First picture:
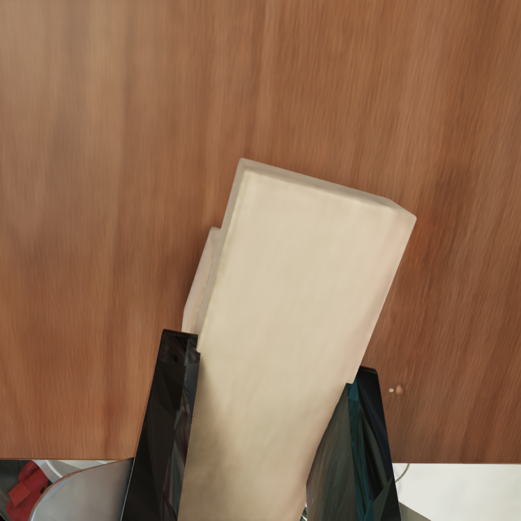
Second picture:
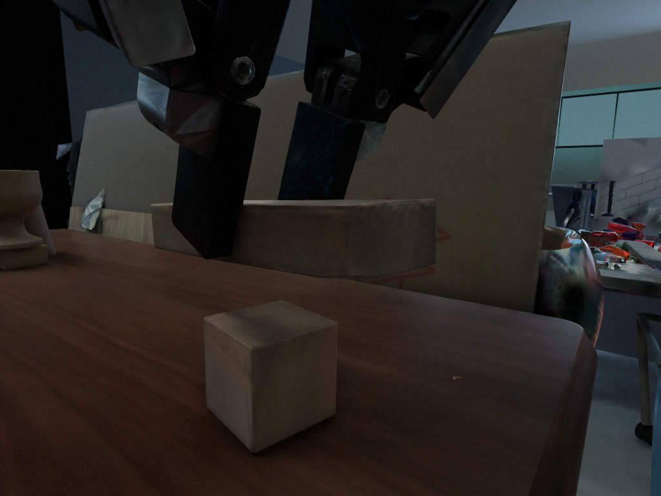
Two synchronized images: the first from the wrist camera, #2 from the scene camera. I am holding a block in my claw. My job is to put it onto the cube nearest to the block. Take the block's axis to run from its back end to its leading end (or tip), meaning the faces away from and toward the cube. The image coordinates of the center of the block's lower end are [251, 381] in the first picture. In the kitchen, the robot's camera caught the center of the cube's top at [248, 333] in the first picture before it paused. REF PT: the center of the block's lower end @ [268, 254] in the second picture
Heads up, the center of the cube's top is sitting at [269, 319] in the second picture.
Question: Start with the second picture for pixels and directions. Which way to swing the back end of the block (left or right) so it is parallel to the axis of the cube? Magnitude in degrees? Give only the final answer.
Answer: right, 2 deg
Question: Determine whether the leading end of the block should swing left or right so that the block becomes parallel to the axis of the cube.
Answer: left
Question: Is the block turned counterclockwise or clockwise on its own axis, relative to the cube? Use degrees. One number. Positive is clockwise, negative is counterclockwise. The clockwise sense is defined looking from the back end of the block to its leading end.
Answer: -3
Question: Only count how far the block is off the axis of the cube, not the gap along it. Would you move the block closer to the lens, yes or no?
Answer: No
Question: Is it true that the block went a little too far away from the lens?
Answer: No
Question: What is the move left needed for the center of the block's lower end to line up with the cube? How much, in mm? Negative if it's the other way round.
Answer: -0.1
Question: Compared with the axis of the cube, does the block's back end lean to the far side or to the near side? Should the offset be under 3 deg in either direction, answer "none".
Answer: none
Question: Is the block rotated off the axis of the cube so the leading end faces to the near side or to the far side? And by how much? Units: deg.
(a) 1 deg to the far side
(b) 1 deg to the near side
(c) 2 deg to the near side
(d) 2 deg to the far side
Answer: c
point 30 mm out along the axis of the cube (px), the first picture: [258, 414]
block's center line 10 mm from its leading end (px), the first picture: [255, 410]
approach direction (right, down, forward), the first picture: [-0.09, -0.38, 0.92]
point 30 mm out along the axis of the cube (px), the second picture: [268, 215]
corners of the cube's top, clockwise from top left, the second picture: [201, 316], [282, 298], [340, 322], [251, 348]
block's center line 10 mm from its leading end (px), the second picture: [266, 219]
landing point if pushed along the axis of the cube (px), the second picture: [269, 320]
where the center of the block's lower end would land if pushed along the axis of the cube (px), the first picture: [246, 334]
